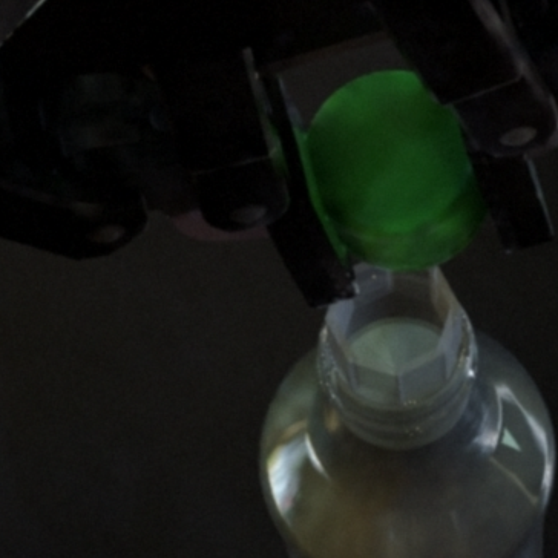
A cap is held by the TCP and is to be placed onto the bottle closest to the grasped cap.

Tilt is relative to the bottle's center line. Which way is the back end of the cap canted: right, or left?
It's canted left.
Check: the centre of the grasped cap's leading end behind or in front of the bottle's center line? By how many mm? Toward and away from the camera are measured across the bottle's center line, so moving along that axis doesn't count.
Behind, 13 mm
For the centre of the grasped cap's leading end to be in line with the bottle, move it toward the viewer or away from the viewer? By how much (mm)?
Toward, 13 mm
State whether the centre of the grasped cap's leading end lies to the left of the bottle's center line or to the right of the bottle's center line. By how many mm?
Right, 4 mm
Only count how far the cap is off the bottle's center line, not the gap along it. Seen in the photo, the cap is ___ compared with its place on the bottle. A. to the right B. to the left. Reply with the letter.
A
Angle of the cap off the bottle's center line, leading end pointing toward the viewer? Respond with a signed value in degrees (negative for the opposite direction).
-1
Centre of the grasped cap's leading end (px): (408, 192)
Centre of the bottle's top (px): (392, 312)
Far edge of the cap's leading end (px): (400, 115)
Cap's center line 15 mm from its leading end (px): (391, 155)
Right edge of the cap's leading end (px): (492, 180)
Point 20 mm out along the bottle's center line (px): (387, 262)
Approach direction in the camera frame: [0.03, 0.39, 0.92]
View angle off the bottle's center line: 21°
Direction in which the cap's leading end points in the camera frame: [0.16, 0.35, 0.92]
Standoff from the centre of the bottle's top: 13 mm
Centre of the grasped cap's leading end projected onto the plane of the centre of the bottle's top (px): (411, 227)
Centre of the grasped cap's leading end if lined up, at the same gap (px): (389, 279)
